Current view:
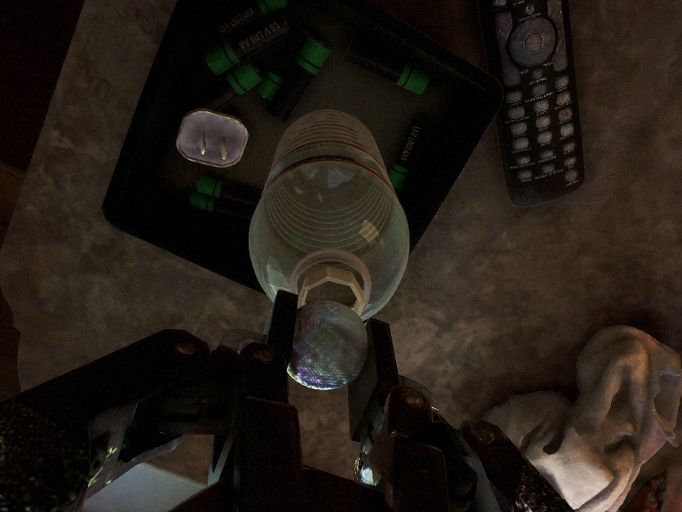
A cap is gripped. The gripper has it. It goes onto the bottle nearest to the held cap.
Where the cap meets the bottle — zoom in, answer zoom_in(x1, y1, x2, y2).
zoom_in(230, 220, 420, 410)
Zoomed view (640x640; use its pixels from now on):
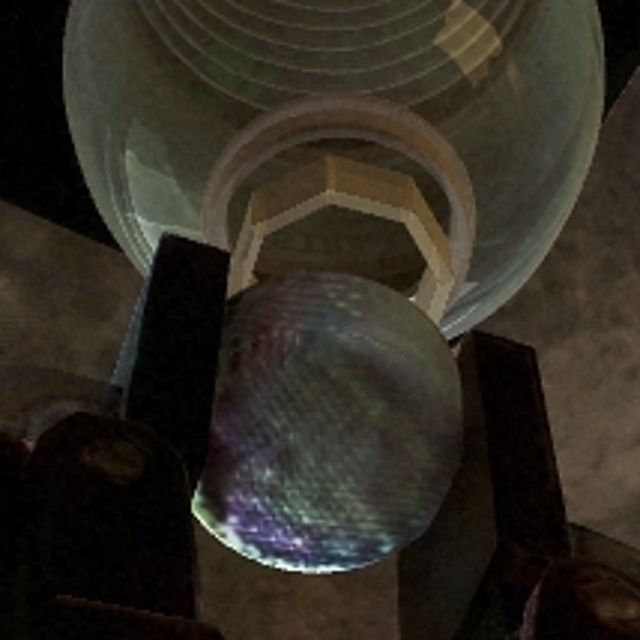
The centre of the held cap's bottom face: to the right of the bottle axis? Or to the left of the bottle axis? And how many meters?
Left, 0.0022 m
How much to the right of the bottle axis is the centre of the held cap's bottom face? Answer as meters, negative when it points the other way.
-0.0022
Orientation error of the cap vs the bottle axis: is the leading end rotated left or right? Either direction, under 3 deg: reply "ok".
ok
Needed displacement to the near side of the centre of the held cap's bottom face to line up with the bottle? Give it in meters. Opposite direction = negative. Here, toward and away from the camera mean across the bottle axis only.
0.0082
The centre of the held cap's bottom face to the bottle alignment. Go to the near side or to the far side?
Near side
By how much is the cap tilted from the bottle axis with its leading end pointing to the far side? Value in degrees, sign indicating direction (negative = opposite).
0
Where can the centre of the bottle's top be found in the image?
[340, 291]
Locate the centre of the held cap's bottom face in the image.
[318, 394]
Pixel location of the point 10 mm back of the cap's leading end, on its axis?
[316, 456]
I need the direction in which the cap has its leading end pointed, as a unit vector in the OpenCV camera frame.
[-0.01, -0.42, 0.91]
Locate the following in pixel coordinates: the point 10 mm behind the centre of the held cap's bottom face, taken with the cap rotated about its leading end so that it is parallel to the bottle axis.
[319, 455]
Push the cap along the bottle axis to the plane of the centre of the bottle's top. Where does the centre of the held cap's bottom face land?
[318, 366]
